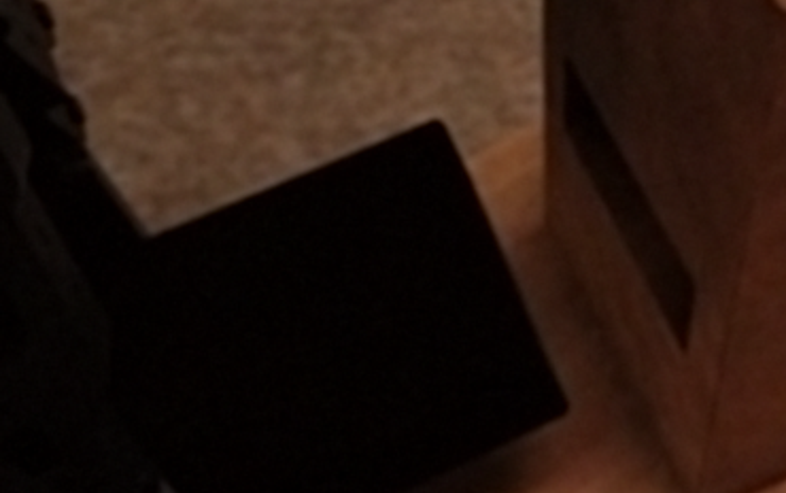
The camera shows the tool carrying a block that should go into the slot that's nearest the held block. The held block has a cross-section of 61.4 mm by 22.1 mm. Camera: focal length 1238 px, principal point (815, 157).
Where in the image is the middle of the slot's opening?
(623, 199)
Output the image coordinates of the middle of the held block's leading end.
(504, 258)
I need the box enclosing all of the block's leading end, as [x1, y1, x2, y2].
[439, 112, 574, 414]
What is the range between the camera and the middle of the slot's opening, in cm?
24.6 cm
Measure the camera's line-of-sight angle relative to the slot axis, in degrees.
74.0
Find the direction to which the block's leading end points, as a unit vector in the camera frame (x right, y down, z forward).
[0.89, -0.40, 0.22]
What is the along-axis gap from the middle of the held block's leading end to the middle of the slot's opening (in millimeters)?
24.7
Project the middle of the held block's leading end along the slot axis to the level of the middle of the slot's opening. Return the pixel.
(625, 221)
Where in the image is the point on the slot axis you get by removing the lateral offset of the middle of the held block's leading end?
(500, 236)
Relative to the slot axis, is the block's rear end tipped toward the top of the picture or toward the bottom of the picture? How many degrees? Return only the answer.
7.1° down
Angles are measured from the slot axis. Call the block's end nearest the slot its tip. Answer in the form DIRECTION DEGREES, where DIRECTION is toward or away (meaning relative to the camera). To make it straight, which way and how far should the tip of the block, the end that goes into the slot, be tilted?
away 11.9
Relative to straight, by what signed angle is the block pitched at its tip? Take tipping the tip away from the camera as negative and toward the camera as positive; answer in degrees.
+11.9°
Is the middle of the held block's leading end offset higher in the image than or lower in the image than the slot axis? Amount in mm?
4.2 mm lower
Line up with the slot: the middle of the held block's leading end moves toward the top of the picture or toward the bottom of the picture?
up
